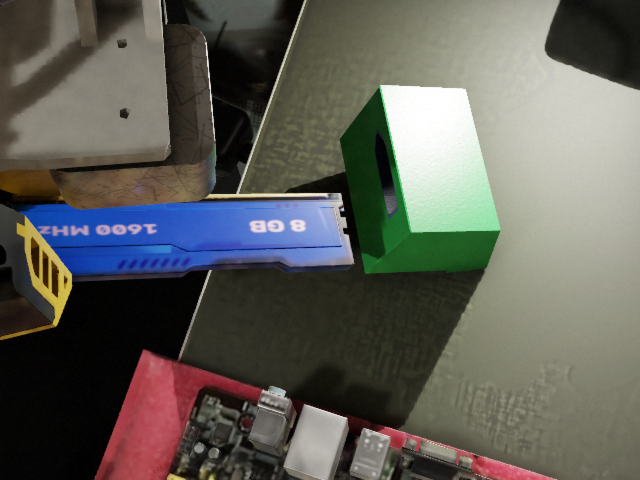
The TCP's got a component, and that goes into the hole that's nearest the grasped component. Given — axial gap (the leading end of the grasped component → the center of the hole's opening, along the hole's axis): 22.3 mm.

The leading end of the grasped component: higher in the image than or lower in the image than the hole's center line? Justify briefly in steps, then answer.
Leading end at [347, 229], hole at [384, 172]
Gap along the axis ≈ 22.3 mm
Pushed straight in, it lands at [395, 228]
Its miss has a component of 56.9 px toward the bottom of the picture
Scale that way ≈ 2.34 px/mm
Offset = 56.9 / 2.34 = 24.3 mm
Answer: lower
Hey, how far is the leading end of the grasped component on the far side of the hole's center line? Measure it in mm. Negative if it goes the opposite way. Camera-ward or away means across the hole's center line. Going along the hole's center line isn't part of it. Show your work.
Leading end at [347, 229], hole at [384, 172]
Gap along the axis ≈ 22.3 mm
Pushed straight in, it lands at [395, 228]
Its miss has a component of 10.2 px nearer to the camera
Scale that way ≈ 1.05 px/mm
Offset = 10.2 / 1.05 = 9.7 mm
Answer: -9.7
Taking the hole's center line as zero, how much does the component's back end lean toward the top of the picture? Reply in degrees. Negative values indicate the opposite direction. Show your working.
Leading end at [347, 229]
50 mm back along its center line: [230, 232]
If it were straight, that would be at [230, 232]
The difference has a component of 0.3 px toward the bottom of the picture
At about 2.55 px/mm, that's 0.3 / 2.55 = 0.1 mm
Its back end leans asin(0.1 / 50) = 0° that way
Answer: 0
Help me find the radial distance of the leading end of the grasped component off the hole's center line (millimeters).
26.1 mm
